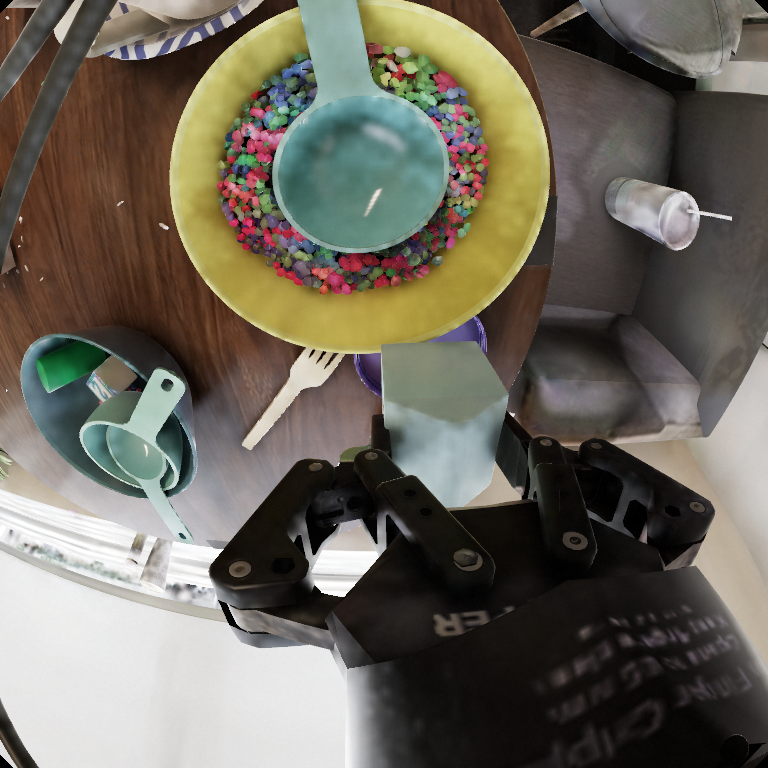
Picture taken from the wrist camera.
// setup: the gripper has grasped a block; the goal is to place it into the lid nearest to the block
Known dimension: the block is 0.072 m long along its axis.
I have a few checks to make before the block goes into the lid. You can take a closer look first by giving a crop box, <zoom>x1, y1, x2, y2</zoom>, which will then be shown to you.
<zoom>240, 130, 660, 550</zoom>
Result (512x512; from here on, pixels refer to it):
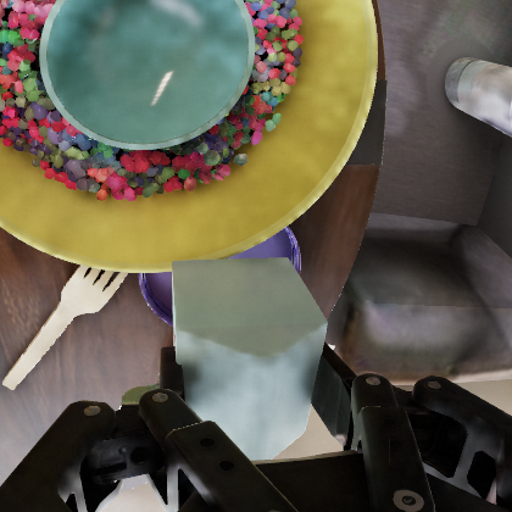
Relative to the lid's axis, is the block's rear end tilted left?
no
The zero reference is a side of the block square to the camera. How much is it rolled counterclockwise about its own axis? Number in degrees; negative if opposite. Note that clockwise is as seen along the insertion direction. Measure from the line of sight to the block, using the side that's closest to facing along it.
-16
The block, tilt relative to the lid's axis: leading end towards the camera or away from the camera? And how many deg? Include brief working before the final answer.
If it were straight, the block would be seen about 38° from end-on
It's seen about 31° from end-on
Its rear end leans 38 - 31 = 7° towards the camera, so its leading end points away from the camera
Final answer: 7° away
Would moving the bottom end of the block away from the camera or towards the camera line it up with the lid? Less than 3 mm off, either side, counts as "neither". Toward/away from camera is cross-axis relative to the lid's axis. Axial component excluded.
away
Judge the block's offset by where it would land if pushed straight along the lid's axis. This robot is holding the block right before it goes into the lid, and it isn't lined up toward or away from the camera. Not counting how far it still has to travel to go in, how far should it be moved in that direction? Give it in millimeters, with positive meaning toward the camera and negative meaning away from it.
-16.6 mm
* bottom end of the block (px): (228,309)
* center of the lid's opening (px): (221,274)
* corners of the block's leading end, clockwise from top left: (171,258), (288,256), (277,353), (173,358)
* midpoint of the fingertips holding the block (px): (241,362)
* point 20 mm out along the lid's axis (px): (225,294)
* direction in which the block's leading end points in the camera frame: [-0.04, -0.49, 0.87]
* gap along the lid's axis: 54.5 mm
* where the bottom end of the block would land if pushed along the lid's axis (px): (216,250)
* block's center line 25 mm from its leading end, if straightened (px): (236,346)
